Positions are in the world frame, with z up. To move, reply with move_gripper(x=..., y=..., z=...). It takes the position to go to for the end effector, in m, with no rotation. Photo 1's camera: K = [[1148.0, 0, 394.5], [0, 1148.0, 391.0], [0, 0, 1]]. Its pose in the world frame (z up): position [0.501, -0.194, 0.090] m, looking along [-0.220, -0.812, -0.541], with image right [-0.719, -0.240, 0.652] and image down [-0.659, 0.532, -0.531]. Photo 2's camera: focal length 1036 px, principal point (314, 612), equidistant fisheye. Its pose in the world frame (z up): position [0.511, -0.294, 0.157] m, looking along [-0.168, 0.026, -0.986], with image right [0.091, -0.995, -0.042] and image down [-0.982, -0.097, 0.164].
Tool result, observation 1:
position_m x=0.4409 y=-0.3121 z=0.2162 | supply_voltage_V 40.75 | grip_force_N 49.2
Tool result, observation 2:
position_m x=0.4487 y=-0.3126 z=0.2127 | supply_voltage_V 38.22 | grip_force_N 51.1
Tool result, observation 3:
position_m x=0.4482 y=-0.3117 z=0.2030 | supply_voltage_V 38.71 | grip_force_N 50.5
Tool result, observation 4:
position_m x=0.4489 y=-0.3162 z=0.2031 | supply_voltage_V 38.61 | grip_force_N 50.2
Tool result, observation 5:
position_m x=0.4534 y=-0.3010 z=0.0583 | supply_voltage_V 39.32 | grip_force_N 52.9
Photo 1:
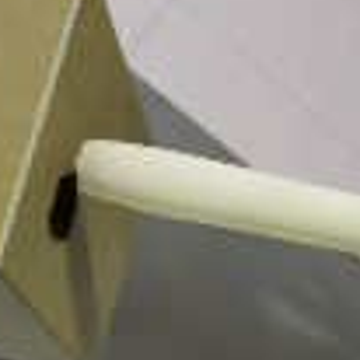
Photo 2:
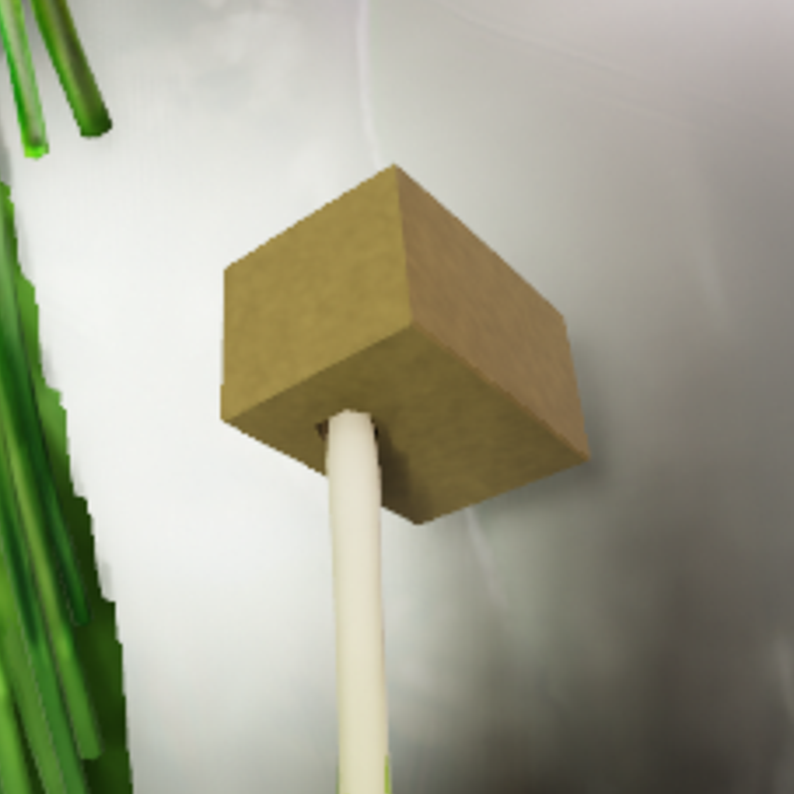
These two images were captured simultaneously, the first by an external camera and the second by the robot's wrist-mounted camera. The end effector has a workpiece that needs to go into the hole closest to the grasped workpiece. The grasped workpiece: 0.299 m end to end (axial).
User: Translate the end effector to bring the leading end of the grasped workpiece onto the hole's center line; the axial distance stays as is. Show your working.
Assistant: Now at x=0.4534 y=-0.3010 z=0.0583
Move by x=-0.0029 y=0.0002 z=-0.0047
x: 0.4534 - 0.0029 = 0.4505
y: -0.3010 + 0.0002 = -0.3008
z: 0.0583 - 0.0047 = 0.0536
Answer: move_gripper(x=0.4505, y=-0.3008, z=0.0536)

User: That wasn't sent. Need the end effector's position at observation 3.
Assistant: x=0.4482 y=-0.3117 z=0.2030
